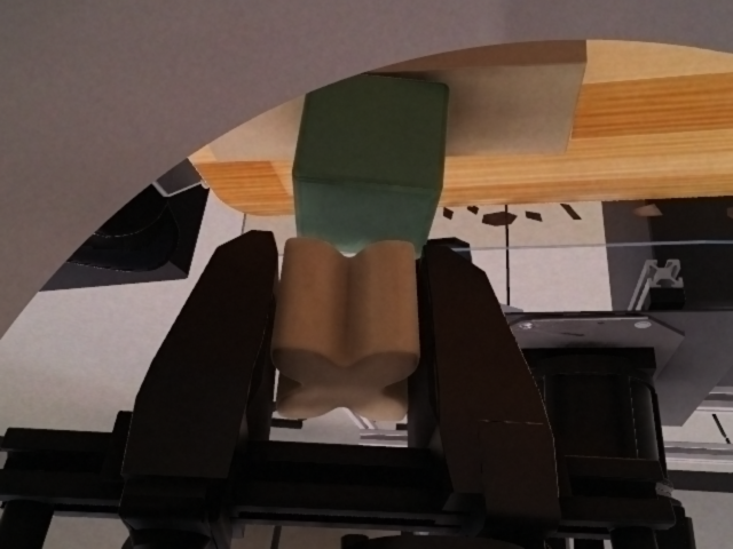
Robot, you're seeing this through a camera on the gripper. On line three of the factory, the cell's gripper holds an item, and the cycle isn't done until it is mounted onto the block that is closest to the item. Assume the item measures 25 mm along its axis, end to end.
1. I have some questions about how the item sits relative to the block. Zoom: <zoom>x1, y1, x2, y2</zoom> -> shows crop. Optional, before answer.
<zoom>150, 80, 570, 500</zoom>
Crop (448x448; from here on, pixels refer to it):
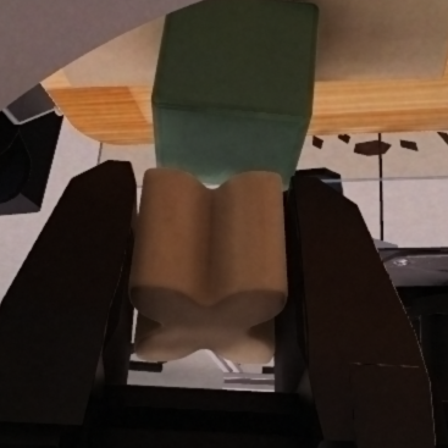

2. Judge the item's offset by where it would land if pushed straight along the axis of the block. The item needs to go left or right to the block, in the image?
Right

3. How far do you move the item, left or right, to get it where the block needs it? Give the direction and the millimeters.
1.6 mm right

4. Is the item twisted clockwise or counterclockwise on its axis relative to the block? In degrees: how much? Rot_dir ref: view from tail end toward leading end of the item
1° counterclockwise

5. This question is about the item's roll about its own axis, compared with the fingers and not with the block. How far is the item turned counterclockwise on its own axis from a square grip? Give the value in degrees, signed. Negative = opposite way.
2

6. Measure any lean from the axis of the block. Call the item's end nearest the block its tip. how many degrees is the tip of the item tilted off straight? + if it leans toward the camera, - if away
-14°

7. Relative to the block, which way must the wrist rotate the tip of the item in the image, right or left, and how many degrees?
Right, 3 degrees

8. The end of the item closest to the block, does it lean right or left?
It leans left.

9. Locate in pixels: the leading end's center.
[210, 212]

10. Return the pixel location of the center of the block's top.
[225, 153]

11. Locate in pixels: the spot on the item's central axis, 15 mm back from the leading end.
[208, 278]

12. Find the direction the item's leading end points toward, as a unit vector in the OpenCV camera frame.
[0.01, -0.76, 0.65]

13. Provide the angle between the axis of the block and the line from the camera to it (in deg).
58

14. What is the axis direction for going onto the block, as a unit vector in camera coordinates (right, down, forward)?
[0.09, -0.89, 0.45]

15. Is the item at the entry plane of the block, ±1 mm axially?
no

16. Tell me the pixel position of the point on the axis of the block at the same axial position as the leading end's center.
[219, 213]

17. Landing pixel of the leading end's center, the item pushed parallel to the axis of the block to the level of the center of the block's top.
[217, 152]
